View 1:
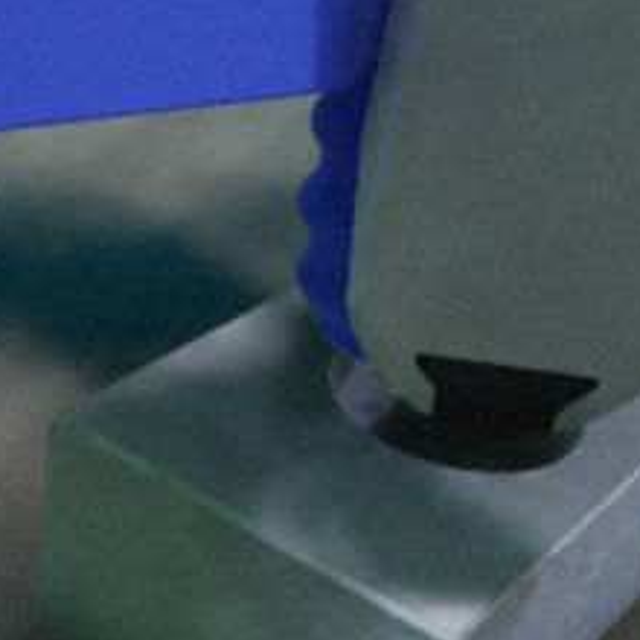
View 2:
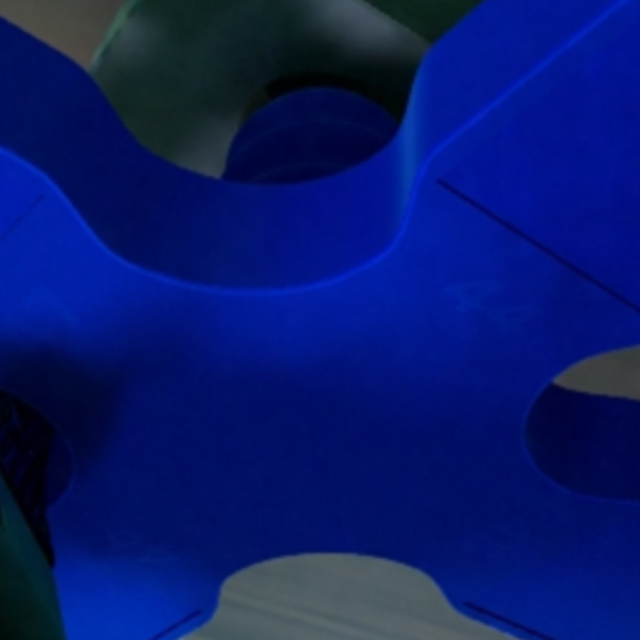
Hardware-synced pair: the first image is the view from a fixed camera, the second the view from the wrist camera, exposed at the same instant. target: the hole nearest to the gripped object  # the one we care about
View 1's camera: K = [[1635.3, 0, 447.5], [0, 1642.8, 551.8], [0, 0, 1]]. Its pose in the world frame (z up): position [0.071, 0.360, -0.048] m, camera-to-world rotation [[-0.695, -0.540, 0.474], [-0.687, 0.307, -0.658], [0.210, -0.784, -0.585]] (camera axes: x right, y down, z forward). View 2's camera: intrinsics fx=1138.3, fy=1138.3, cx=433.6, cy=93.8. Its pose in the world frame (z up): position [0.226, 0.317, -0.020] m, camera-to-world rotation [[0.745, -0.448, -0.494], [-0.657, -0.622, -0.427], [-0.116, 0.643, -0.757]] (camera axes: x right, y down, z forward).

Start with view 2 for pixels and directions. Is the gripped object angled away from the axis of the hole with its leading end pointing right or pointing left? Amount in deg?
left, 6.9°
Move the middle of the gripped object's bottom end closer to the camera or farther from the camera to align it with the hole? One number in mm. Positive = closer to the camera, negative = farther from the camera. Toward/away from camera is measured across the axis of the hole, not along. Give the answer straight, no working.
-5.2
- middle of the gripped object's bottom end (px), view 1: (410, 337)
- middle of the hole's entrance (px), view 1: (458, 395)
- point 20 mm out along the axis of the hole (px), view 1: (512, 182)
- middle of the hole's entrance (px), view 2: (329, 144)
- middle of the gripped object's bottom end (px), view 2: (327, 138)
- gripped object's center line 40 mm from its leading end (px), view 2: (298, 438)
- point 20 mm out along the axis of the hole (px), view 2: (295, 267)
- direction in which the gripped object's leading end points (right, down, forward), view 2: [-0.01, -0.65, 0.76]
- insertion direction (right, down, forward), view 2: [0.12, -0.64, 0.76]
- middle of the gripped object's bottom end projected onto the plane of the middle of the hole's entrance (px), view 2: (333, 113)
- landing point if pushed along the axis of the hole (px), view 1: (400, 381)
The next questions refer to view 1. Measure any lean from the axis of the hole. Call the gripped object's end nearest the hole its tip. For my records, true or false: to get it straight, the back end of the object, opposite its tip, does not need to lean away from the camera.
True
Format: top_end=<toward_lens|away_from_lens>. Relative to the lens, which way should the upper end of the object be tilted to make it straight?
top_end=toward_lens
